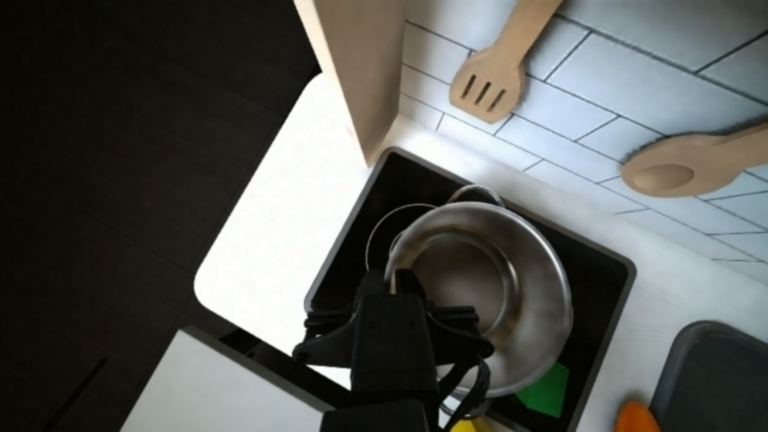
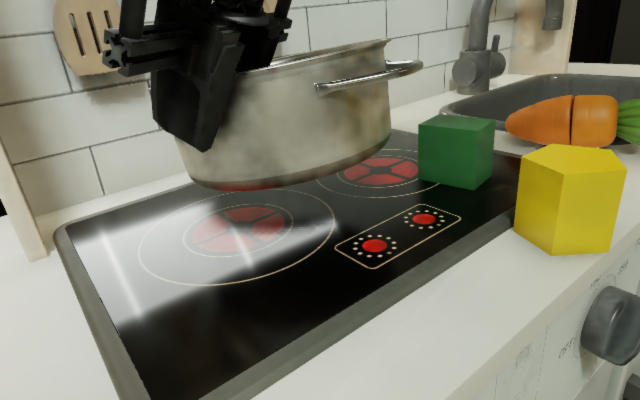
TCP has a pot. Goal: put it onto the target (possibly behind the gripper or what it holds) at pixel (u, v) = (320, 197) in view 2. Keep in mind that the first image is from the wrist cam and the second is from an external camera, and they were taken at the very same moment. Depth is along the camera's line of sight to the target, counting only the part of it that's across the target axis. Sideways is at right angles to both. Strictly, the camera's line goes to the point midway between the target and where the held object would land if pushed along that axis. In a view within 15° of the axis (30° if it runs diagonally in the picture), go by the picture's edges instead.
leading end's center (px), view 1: (455, 288)
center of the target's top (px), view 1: (469, 287)
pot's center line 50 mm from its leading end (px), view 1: (475, 290)
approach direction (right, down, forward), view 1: [0.02, 0.13, 0.99]
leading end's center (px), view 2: (292, 159)
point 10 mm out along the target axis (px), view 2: (319, 182)
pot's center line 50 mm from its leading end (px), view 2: (271, 66)
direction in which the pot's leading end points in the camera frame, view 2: [0.19, 0.92, 0.35]
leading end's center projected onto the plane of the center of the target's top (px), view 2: (299, 212)
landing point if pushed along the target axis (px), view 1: (446, 282)
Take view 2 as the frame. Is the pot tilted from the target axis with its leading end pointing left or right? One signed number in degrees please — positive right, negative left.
5
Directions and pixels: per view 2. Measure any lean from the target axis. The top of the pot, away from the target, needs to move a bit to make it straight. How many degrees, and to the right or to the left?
5° to the right
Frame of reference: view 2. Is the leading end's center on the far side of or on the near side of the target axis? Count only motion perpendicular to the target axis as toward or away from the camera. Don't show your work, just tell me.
near side
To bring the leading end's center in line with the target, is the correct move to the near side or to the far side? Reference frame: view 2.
far side
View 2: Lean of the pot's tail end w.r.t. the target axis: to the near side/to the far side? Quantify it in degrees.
far side, 4°
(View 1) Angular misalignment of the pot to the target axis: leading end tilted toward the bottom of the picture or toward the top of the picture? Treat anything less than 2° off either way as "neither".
down
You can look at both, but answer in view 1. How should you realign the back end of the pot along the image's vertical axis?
Tilt it down
